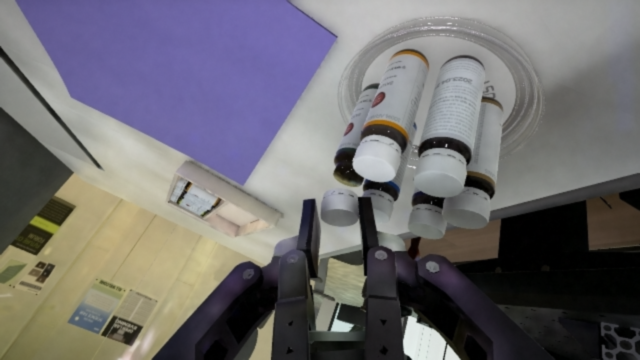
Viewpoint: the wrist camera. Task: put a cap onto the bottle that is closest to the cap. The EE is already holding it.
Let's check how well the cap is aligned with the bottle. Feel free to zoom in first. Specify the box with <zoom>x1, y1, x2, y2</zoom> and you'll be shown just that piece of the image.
<zoom>300, 140, 400, 240</zoom>
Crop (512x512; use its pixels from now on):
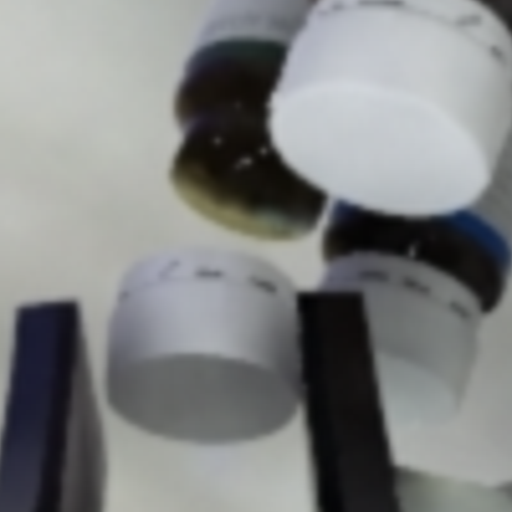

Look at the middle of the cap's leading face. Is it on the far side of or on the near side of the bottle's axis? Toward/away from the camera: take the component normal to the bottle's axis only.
far side

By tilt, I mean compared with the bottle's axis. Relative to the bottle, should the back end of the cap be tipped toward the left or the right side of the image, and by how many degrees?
Toward the left side, 14 degrees

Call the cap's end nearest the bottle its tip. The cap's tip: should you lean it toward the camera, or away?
toward
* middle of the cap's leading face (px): (208, 296)
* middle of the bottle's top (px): (244, 197)
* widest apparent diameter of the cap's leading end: 181 px
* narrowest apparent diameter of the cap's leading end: 95 px
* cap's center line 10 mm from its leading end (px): (203, 374)
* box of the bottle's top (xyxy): [170, 150, 320, 240]
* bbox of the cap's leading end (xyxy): [118, 246, 299, 342]
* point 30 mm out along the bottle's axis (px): (156, 429)
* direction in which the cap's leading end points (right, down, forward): [0.10, -0.82, 0.57]
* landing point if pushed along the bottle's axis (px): (241, 210)
